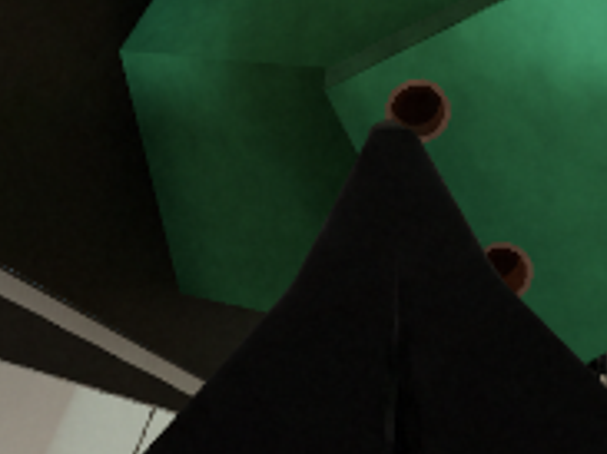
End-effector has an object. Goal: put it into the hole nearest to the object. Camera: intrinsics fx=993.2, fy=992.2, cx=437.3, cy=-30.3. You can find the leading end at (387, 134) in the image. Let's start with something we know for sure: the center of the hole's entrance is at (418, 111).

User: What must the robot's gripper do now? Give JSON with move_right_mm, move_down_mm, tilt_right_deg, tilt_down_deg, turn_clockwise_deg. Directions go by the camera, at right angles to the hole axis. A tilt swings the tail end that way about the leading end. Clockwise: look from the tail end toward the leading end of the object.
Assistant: {"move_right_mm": 3.8, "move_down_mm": -2.1, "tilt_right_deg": 1, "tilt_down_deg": -18, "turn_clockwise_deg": 0}
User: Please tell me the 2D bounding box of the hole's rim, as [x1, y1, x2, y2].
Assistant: [391, 85, 444, 137]
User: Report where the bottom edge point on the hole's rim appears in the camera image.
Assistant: (418, 137)
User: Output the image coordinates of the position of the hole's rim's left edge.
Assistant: (391, 111)
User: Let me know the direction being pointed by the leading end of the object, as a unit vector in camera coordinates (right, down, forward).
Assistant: [-0.05, -0.40, 0.91]
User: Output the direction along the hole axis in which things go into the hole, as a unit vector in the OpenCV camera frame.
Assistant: [-0.08, -0.10, 0.99]
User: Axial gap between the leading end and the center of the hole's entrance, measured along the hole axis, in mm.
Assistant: Can't tell exactly from nearly end-on: probably 0 to 10 mm. A look from the side would help.
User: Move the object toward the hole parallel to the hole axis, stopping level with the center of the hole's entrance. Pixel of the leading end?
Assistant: (387, 128)
